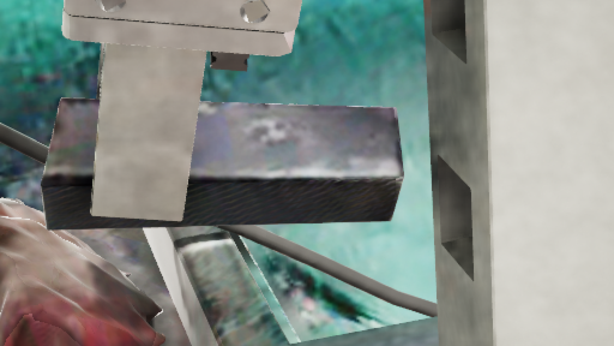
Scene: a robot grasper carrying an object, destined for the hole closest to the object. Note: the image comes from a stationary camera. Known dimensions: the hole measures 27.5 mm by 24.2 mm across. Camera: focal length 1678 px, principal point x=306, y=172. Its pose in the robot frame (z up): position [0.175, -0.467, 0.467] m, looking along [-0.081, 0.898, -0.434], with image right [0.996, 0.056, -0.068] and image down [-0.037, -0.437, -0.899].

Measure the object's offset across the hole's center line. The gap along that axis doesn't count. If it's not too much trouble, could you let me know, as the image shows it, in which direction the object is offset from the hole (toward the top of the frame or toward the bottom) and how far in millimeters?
Toward the top of the frame, 17 mm
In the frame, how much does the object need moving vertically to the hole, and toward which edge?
17 mm, toward the bottom edge
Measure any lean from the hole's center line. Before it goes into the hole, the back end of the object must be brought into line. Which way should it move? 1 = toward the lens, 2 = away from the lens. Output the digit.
1
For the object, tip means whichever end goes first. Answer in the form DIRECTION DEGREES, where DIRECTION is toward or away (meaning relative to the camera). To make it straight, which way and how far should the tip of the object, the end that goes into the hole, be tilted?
away 8
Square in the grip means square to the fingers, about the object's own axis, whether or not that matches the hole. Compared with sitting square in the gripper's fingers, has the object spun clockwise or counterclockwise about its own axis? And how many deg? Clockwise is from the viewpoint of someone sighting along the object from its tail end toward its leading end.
clockwise, 21°
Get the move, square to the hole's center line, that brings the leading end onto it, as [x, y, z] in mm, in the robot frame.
[5.0, -13.6, -11.4]
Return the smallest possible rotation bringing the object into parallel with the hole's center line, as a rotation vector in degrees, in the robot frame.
[2, -6, 12]
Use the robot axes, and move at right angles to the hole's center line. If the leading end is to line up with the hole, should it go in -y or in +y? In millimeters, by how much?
-y, 14 mm
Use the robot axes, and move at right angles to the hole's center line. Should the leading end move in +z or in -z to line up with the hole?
-z
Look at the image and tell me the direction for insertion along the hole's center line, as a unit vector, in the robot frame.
[0.94, 0.35, 0.00]
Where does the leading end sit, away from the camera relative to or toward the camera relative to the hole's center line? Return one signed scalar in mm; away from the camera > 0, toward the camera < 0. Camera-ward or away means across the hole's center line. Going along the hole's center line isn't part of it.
7
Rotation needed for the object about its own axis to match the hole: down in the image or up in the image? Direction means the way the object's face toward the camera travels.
up
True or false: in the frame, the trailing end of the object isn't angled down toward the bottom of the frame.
True
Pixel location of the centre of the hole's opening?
x=455, y=217
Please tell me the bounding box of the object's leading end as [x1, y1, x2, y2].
[387, 106, 404, 222]
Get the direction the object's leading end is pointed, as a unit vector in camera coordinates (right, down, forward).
[1.00, 0.00, 0.09]
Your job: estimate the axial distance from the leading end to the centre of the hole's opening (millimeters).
11 mm
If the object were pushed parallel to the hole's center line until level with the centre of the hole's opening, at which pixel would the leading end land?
x=434, y=157
